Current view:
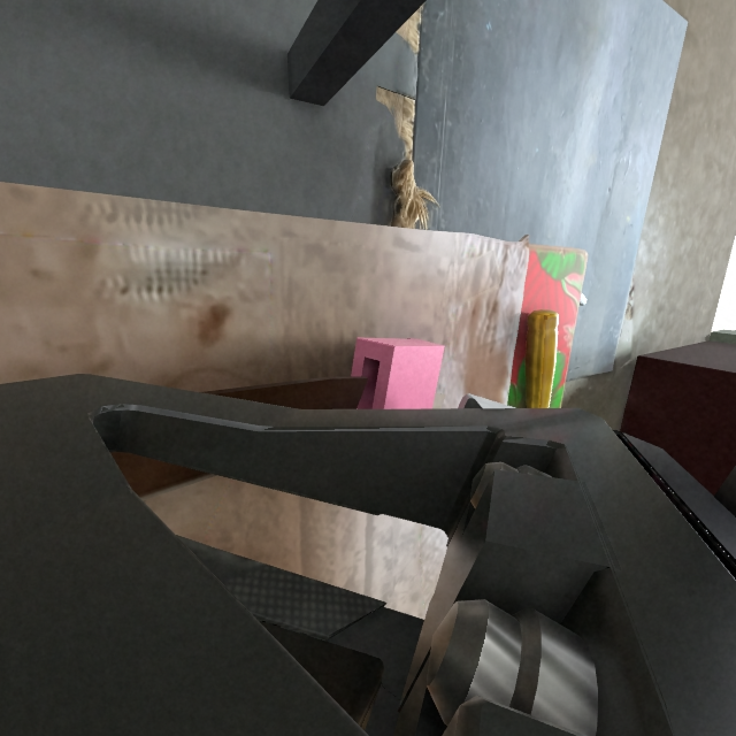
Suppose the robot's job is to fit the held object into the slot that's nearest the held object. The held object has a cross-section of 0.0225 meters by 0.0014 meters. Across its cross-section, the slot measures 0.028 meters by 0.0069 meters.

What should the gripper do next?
Twist the held object 13 deg anticlockwise, as seen from its rear end. Then guide it straight in.
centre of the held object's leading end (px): [357, 402]
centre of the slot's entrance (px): [366, 396]
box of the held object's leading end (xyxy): [346, 376, 368, 427]
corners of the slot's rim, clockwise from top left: [364, 356], [380, 360], [367, 435], [353, 429]
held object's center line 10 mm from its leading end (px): [339, 406]
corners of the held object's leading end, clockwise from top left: [365, 376], [368, 378], [349, 427], [346, 425]
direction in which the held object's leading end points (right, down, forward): [0.55, -0.06, 0.83]
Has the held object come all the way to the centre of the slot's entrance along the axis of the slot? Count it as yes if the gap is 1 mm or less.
no
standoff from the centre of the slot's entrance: 7.3 mm
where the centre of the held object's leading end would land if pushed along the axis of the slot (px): [369, 399]
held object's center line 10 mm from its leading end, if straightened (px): [338, 406]
